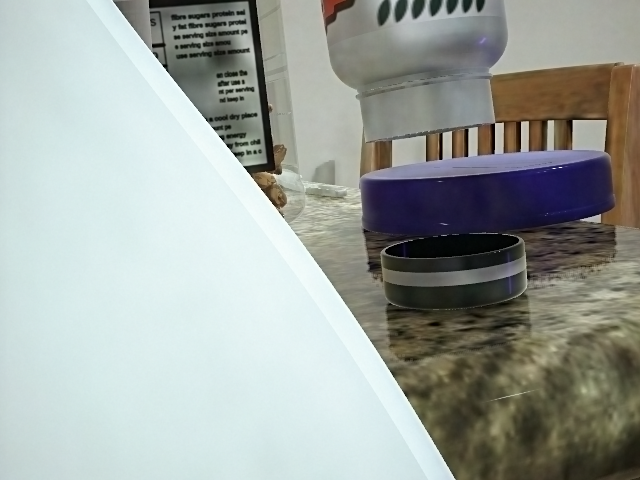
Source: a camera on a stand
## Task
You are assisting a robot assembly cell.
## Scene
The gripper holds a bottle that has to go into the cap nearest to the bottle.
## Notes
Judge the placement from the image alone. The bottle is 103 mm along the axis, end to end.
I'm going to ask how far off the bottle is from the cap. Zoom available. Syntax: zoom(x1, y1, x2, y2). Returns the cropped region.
zoom(280, 20, 630, 370)
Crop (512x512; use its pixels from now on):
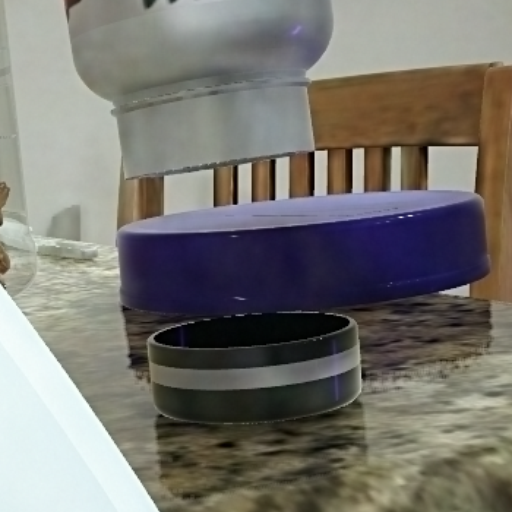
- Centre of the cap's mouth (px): [250, 329]
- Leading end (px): [219, 165]
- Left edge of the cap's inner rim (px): [152, 337]
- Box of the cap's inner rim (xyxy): [152, 312, 350, 348]
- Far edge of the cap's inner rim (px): [248, 314]
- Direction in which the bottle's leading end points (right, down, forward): [0.15, 0.99, 0.07]
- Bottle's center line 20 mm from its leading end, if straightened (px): [209, 60]
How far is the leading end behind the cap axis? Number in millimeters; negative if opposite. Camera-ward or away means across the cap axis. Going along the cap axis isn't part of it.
+7.8
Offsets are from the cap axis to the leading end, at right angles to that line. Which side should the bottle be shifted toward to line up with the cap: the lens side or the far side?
the lens side
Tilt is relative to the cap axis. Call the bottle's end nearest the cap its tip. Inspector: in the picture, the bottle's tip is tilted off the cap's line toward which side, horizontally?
Right
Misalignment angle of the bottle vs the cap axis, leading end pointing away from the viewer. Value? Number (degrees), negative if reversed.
-4
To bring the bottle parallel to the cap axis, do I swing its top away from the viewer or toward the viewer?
Toward
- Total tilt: 5 degrees
